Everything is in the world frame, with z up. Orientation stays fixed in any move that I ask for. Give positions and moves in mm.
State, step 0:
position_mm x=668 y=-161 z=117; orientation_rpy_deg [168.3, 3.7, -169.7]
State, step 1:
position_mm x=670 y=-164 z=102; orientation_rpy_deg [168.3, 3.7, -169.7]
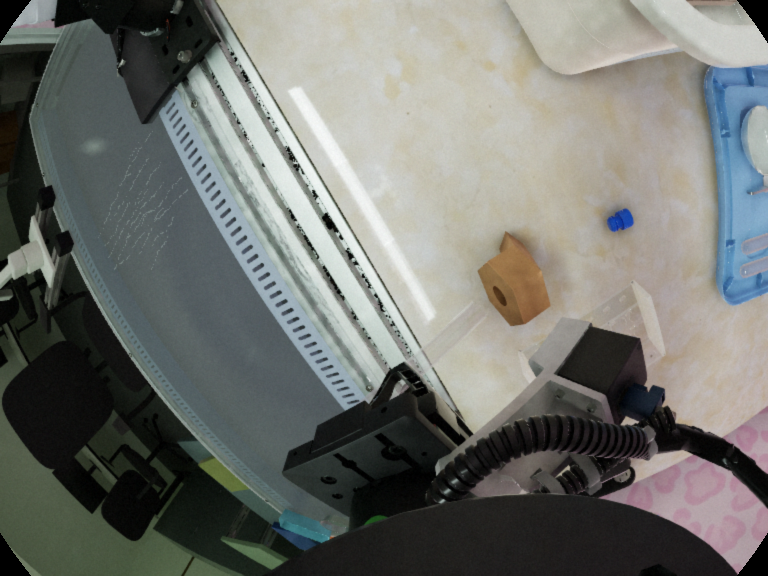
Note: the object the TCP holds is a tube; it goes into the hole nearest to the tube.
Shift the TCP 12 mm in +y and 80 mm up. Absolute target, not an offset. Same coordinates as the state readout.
x=670 y=-152 z=182
